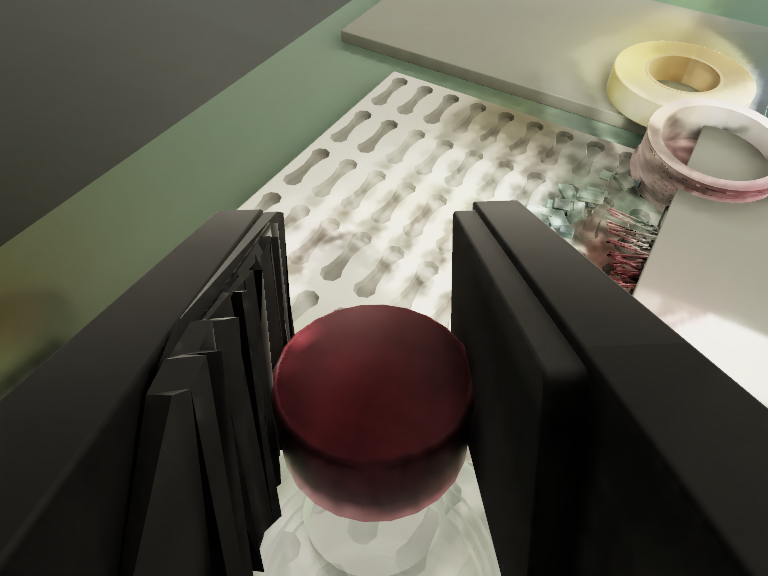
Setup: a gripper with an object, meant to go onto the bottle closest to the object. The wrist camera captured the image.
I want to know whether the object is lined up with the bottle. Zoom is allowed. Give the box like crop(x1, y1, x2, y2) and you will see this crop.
crop(270, 276, 570, 576)
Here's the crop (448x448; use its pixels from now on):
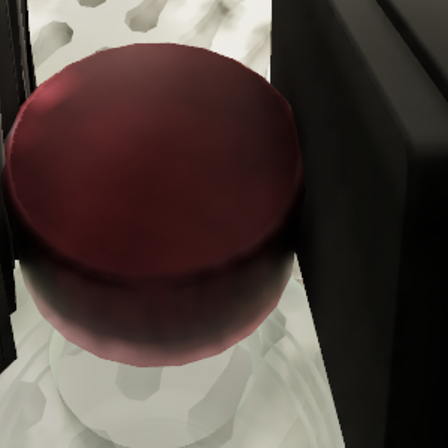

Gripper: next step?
Swing the object's top 7° towards the camera, pivoting on its bottom. Move the object 0.5 mm left and 3.9 mm towards the camera. Then push it straight on.

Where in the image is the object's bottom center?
(157, 237)

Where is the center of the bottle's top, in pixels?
(154, 332)

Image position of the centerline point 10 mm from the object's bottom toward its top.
(154, 173)

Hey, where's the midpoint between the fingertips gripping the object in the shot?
(151, 37)

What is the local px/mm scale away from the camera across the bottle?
9.8

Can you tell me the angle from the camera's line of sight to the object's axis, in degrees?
32

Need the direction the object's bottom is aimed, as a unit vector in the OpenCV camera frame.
[0.01, 0.73, 0.69]

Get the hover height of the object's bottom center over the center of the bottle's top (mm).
14.0

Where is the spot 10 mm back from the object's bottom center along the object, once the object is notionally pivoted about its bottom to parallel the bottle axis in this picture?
(156, 186)

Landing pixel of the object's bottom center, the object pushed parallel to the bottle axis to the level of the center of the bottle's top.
(158, 295)
